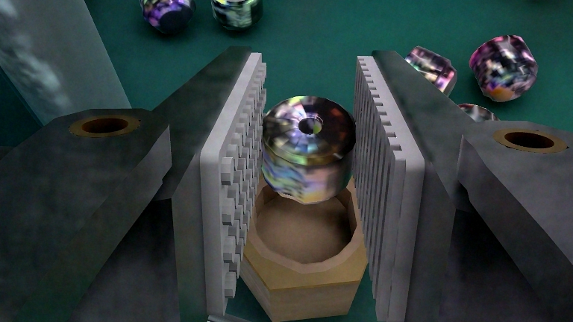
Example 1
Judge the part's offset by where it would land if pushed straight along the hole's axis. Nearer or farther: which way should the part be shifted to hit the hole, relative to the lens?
Nearer

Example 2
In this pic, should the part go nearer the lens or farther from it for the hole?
Nearer

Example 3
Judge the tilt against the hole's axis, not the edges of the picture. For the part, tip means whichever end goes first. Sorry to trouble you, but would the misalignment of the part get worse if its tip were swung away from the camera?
No

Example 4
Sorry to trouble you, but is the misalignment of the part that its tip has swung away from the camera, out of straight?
No
